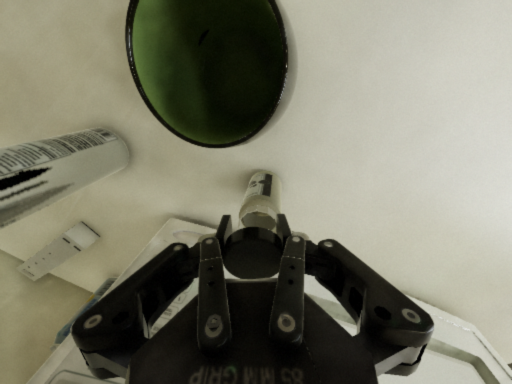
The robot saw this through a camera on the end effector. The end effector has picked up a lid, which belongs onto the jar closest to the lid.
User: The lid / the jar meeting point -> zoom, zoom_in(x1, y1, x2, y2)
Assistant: zoom_in(200, 170, 320, 290)
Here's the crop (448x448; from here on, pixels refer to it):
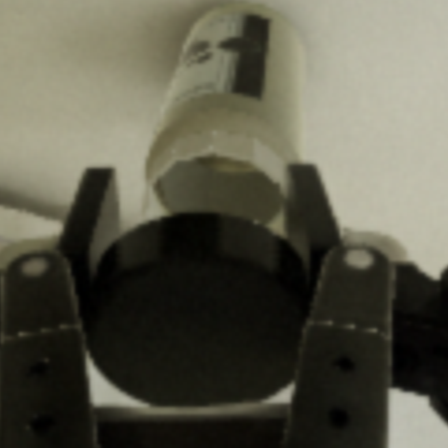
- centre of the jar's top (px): (217, 214)
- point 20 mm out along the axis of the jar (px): (207, 272)
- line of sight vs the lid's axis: 47.6°
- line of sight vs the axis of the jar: 39.9°
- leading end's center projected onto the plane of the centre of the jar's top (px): (218, 195)
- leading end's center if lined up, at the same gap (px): (200, 315)
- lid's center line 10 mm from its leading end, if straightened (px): (194, 333)
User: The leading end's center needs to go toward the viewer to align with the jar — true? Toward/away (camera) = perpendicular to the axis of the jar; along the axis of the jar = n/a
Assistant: no
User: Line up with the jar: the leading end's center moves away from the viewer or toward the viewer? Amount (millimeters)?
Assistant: away, 5.8 mm
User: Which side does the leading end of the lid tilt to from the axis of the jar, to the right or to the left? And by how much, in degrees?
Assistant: left, 7.0°
